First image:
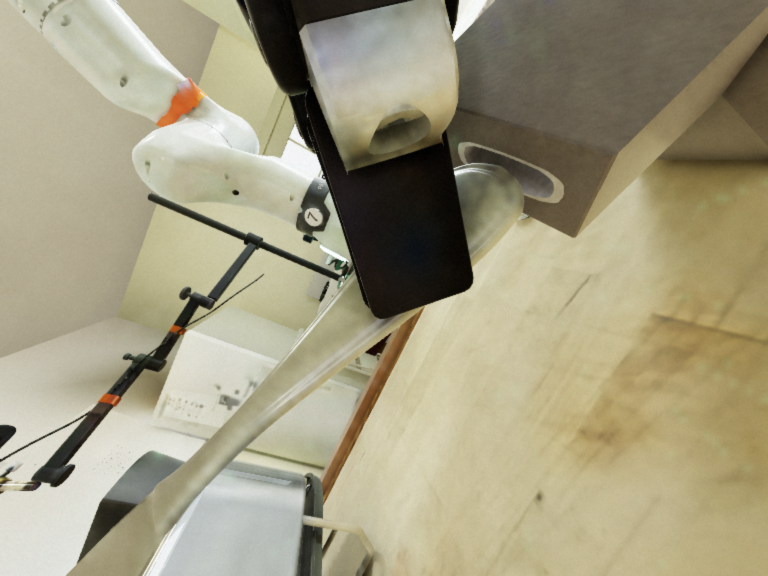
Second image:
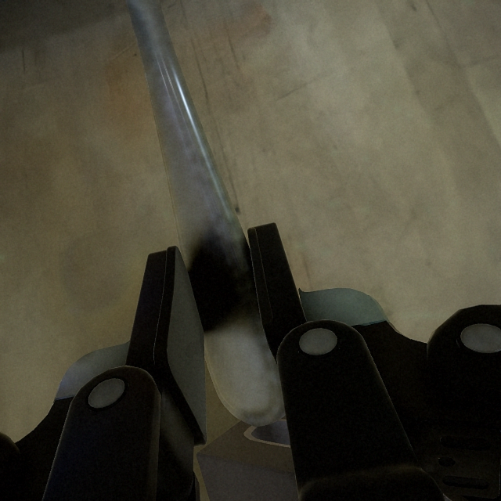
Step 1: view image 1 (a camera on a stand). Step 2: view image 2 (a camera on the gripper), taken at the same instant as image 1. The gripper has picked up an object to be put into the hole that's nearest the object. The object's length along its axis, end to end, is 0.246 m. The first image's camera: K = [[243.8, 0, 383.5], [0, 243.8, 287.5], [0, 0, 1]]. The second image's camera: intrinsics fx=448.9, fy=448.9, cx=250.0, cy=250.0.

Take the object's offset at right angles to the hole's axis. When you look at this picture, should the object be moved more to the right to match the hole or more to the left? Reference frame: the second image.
right

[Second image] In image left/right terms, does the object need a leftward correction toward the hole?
No

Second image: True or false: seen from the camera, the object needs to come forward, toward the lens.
False
